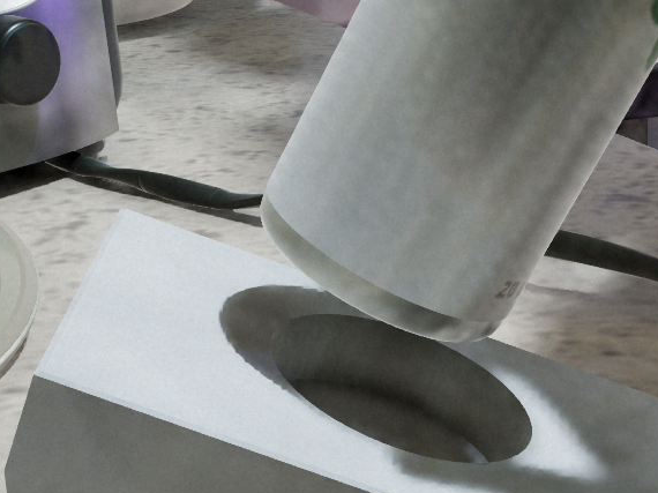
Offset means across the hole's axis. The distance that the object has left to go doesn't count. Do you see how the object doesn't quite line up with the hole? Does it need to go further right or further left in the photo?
It needs to go further right.
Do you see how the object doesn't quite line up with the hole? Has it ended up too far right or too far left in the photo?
It's ended up too far left.
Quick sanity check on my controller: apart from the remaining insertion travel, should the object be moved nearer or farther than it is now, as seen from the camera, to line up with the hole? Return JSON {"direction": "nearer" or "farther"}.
{"direction": "nearer"}
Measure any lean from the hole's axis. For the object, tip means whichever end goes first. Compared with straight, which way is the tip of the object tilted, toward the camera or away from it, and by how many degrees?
Toward the camera, 5°
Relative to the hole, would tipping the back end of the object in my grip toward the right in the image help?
No
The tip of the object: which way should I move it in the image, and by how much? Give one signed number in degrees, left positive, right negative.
-7°
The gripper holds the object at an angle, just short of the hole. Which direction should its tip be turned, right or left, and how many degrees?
Right, 7 degrees
